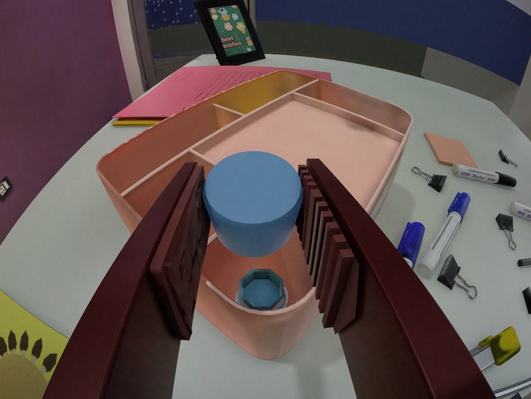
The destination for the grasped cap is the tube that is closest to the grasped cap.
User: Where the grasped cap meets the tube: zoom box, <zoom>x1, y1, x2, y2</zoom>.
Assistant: <zoom>180, 150, 390, 360</zoom>
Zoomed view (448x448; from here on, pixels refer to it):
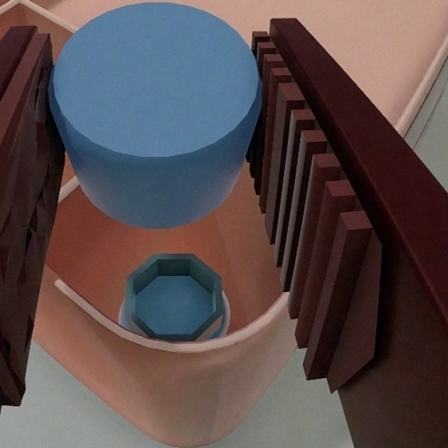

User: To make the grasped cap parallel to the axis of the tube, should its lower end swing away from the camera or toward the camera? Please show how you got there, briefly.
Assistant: If it were straight, the grasped cap would be seen about 38° from end-on
It's seen about 32° from end-on
Its top leans 38 - 32 = 6° toward the camera, so its lower end points away from the camera
Answer: toward

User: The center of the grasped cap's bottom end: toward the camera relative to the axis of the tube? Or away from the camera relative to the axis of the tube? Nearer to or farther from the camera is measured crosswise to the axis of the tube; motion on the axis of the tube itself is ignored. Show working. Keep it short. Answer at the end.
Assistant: Lower end at [157, 159], tube at [174, 295]
Gap along the axis ≈ 33.9 mm
Pushed straight on, it lands at [163, 259]
Its miss has a component of 36.0 px away from the camera
Scale that way ≈ 4.37 px/mm
Offset = 36.0 / 4.37 = 8.2 mm
Answer: away

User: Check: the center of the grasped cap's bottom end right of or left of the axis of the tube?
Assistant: left

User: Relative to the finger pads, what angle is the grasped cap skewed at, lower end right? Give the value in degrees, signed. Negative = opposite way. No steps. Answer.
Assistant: 0
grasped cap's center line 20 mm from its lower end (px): [155, 75]
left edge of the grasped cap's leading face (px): [77, 161]
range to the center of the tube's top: 11.0 cm
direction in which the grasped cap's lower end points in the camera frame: [-0.02, 0.62, 0.79]
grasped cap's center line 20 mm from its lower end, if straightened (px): [152, 63]
